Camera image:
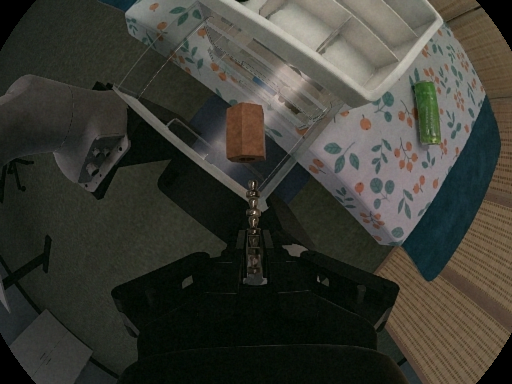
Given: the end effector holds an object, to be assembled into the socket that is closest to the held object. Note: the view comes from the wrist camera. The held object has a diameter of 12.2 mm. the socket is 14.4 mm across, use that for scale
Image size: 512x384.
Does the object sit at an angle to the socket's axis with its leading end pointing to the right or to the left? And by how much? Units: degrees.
0.9 degrees right
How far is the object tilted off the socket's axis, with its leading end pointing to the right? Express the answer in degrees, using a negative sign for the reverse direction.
0.9
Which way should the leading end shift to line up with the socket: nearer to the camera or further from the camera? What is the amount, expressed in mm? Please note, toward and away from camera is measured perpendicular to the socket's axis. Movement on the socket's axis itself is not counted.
Unclear from this view: probably between 1 mm further and 19 mm further. I'd look again from closer, or from another side.
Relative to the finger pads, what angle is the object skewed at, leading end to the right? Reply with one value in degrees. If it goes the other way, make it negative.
-0.3
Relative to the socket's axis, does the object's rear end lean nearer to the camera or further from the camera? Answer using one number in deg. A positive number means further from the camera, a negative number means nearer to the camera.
-12.5
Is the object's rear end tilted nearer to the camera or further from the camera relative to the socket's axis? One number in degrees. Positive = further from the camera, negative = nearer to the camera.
-12.5
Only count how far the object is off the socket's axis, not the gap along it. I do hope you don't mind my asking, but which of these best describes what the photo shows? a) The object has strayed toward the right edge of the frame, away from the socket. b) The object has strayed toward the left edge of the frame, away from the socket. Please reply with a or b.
a
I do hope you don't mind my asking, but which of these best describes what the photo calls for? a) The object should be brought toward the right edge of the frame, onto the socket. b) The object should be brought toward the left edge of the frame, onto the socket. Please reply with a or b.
b
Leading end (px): (252, 180)
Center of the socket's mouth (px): (246, 159)
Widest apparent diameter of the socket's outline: 16 px
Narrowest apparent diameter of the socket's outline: 3 px
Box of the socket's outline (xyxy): [238, 157, 254, 160]
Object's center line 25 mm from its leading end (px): (253, 209)
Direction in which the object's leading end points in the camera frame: [-0.02, -0.97, 0.26]
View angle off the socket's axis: 78.0 degrees
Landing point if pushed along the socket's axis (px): (252, 158)
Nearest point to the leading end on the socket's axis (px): (247, 181)
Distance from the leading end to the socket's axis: 6 mm
